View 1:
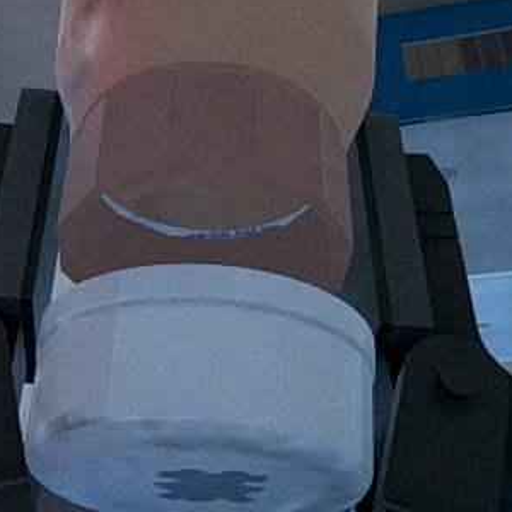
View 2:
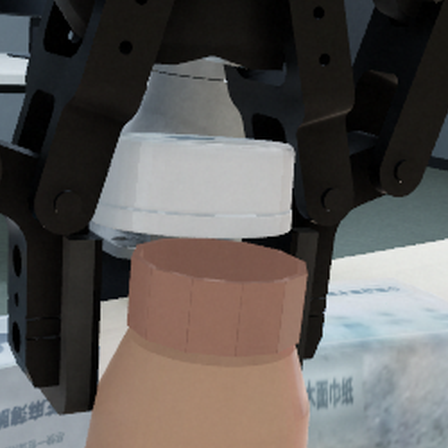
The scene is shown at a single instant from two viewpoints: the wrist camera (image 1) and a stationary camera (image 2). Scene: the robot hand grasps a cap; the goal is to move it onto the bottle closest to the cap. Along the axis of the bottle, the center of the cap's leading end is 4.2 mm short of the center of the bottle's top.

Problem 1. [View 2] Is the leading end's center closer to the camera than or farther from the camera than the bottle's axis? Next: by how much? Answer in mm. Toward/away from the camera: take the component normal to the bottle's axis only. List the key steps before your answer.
View 2: leading end at [191, 223], bottle at [220, 257]
View 1: leading end at [205, 341], bottle at [202, 260]
Let g be the gap along the axis, d the offset away from view 2's camera, and s the offset to the right in view 2
s ≈ -6.4 mm
In view 2 it looks 6.4 mm out along the axis: 0.97 g + 0.25 d = 6.4
In view 1 it looks 0.7 mm across the axis (right is positive): -0.51 d - 0.86 s = 0.7
Solving: g = 4.2 mm, d = 9.4 mm
Answer: Farther, 9.4 mm
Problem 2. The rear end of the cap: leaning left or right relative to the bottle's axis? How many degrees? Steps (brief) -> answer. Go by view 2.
Leading end at [191, 223]
10 mm back along its center line: [193, 175]
If it were straight, that would be at [195, 175]
The difference has a component of 1.5 px left
At about 4.94 px/mm, that's 1.5 / 4.94 = 0.3 mm
Its rear end leans asin(0.3 / 10) = 2° that way, so its leading end points right
Answer: Left, 2 degrees
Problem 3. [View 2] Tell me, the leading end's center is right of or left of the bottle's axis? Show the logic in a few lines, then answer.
Leading end at [191, 223], bottle at [220, 257]
Gap along the axis ≈ 4.2 mm
Pushed straight on, it lands at [189, 243]
Its miss has a component of 31.8 px left
Scale that way ≈ 4.96 px/mm
Offset = 31.8 / 4.96 = 6.4 mm
Answer: Left
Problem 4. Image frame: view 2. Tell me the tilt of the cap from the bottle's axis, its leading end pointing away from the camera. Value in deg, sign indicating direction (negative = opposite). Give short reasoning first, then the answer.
If it were straight, the cap would be seen about 78° from end-on
It's seen about 83° from end-on
Its rear end leans 83 - 78 = 5° farther from the camera, so its leading end points closer to the camera
Answer: -5
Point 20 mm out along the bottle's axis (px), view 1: [197, 422]
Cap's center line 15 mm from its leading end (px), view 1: [199, 465]
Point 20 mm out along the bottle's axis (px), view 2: [229, 157]
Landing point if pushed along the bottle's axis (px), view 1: [206, 311]
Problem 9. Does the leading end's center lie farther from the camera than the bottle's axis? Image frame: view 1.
Yes
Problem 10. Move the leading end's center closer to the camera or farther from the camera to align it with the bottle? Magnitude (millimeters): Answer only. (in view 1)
Closer, 11.4 mm
